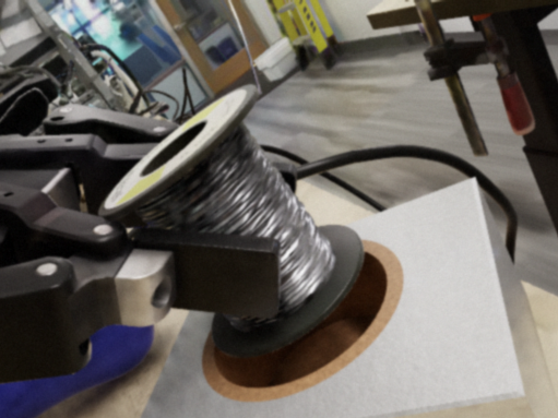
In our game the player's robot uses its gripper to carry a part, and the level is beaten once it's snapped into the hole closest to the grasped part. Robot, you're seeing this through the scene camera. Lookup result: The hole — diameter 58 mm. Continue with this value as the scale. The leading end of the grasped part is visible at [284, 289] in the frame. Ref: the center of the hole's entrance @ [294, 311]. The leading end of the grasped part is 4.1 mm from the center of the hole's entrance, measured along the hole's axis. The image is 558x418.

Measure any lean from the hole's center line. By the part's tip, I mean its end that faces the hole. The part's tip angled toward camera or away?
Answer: toward

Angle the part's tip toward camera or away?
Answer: away

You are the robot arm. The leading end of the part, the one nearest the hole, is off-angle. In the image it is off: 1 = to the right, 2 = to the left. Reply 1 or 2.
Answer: 1

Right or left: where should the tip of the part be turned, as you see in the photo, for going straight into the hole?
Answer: left

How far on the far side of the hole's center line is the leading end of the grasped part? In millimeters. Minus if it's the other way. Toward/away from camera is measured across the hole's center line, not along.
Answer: +7.5

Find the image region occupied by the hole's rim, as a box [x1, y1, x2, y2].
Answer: [214, 248, 387, 387]

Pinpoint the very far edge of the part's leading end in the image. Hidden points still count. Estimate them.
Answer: [264, 259]

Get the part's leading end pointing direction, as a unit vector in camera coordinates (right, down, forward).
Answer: [0.61, 0.71, 0.35]

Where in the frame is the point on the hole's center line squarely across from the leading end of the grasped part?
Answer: [288, 301]

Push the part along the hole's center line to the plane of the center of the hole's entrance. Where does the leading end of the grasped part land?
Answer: [291, 298]

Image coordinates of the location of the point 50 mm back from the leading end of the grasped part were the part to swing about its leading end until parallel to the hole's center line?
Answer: [194, 156]

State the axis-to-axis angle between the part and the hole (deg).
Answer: 5 deg
